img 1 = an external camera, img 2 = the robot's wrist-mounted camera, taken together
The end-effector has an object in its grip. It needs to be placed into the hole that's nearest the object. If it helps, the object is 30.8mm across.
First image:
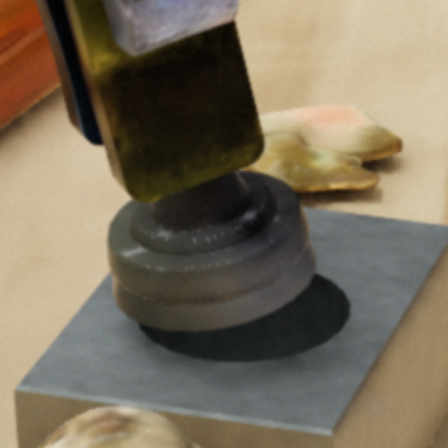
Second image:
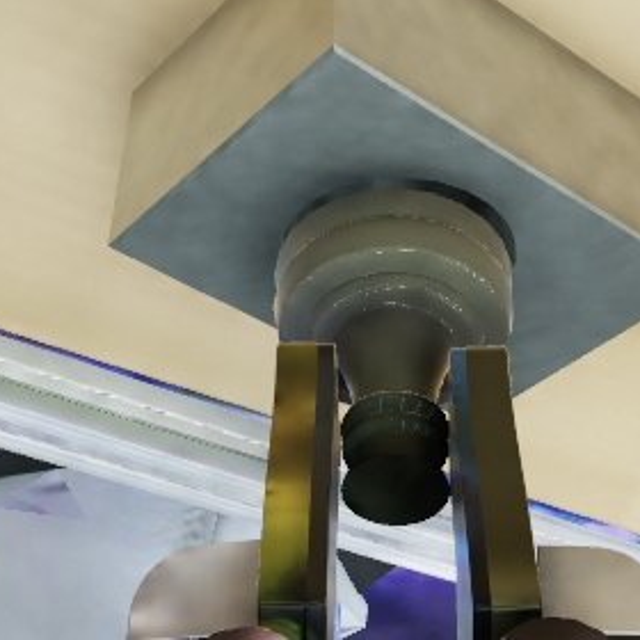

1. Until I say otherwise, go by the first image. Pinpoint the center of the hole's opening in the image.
[243, 310]
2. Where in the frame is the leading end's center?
[215, 275]
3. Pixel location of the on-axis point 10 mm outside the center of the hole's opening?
[241, 252]
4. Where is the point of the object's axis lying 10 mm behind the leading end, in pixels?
[203, 218]
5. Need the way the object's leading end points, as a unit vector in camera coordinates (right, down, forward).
[0.11, 0.84, 0.53]
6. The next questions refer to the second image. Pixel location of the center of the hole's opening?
[397, 257]
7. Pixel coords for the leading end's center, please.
[393, 279]
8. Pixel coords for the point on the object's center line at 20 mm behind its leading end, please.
[394, 394]
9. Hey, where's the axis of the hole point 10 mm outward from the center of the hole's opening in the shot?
[398, 316]
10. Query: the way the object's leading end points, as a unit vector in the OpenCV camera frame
[0.01, -0.61, 0.79]
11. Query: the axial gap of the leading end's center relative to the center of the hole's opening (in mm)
7.4
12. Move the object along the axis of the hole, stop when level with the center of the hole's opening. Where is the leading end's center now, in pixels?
[392, 236]
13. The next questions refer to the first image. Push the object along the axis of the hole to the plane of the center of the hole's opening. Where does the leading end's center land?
[216, 318]
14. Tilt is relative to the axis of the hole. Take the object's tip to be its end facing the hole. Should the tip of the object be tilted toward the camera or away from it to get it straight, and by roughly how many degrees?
Toward the camera, 3°
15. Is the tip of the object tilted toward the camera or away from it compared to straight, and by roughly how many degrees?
Away from the camera, 3°
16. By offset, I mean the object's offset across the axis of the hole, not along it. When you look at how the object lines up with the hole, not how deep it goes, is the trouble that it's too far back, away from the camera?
No
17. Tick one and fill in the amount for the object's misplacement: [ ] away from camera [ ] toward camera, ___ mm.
Toward camera, 2.3 mm
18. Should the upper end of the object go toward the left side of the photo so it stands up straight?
No
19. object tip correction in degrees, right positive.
-8
